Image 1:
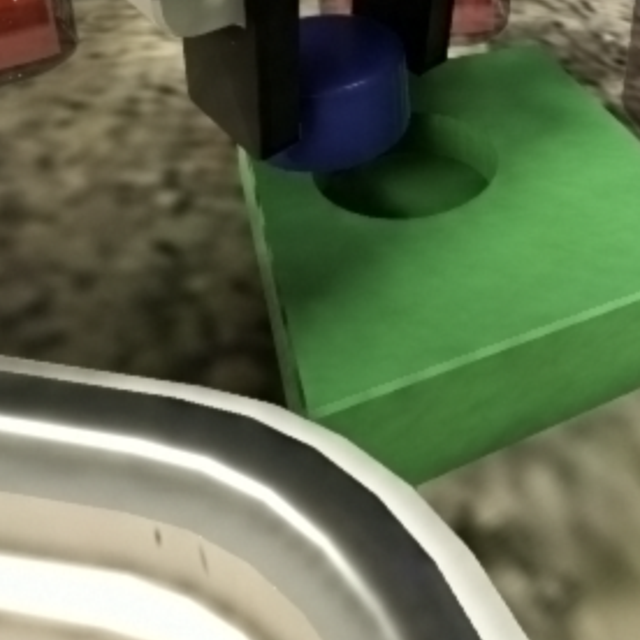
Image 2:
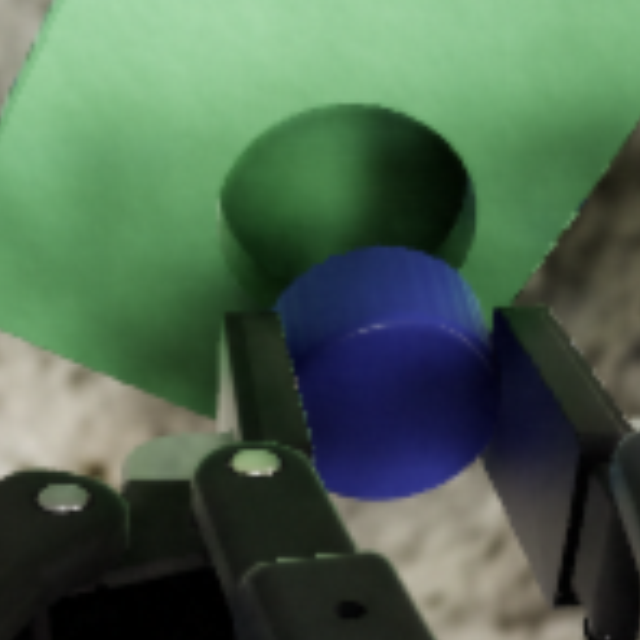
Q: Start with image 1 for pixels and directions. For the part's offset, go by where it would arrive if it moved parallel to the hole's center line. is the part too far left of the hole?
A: yes

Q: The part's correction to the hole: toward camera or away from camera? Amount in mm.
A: Toward camera, 10 mm.

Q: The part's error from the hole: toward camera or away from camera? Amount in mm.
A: Away from camera, 10 mm.

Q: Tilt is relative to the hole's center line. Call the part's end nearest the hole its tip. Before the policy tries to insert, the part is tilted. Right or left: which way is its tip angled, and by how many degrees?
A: Right, 2 degrees

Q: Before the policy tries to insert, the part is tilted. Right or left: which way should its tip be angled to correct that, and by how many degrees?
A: Left, 2 degrees

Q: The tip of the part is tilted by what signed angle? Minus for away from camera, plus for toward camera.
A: -4°

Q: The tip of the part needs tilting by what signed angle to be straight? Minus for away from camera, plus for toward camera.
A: +4°

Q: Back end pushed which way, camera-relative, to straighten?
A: Away from the camera.
